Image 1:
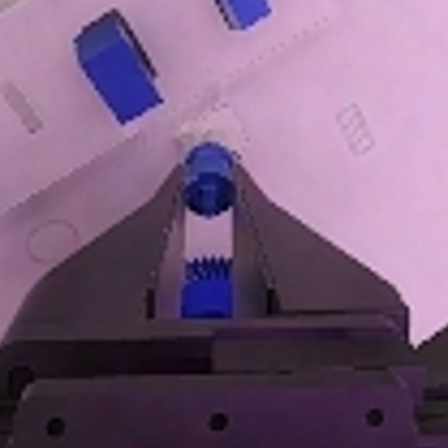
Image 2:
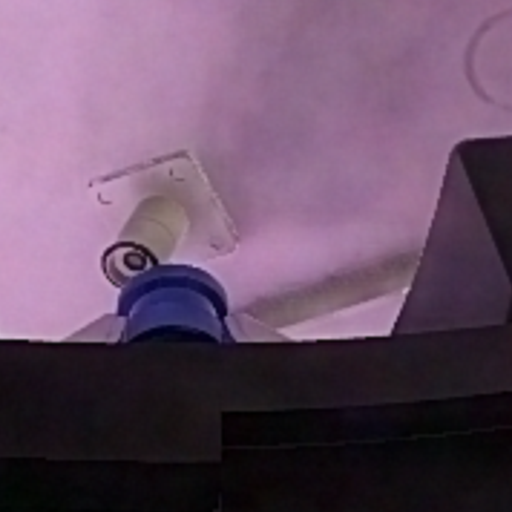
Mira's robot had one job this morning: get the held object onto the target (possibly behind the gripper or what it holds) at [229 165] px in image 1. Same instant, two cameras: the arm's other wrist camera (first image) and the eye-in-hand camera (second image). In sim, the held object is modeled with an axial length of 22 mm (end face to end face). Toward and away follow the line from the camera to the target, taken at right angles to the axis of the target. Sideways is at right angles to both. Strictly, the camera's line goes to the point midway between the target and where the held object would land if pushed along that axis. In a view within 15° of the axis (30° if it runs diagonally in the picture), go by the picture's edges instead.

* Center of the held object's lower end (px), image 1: (209, 164)
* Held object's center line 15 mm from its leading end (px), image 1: (209, 196)
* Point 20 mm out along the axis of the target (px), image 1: (251, 205)
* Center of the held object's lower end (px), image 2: (172, 305)
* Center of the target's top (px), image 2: (129, 268)
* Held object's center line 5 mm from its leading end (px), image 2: (172, 325)
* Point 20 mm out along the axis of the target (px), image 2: (80, 344)
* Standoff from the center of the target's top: 3 mm
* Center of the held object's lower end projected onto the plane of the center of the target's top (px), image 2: (178, 294)
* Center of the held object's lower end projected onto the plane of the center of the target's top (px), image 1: (206, 159)
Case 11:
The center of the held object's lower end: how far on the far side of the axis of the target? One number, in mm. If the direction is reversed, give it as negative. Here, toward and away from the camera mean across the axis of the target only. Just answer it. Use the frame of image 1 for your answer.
-6
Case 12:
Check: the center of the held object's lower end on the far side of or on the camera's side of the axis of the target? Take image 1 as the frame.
Camera's side
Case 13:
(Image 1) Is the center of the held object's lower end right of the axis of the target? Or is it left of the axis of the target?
Left
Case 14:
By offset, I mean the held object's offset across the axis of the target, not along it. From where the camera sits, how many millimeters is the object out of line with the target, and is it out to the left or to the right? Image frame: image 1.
5 mm, to the left
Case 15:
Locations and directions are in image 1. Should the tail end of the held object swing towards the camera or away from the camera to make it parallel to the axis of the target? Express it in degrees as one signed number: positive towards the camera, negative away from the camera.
-7
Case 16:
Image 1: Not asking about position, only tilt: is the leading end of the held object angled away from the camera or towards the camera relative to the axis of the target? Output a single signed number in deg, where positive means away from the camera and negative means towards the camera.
7
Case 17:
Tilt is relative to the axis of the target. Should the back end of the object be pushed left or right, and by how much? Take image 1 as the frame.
Right, 14°
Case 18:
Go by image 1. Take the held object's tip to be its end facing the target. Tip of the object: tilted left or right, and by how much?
Right by 14°
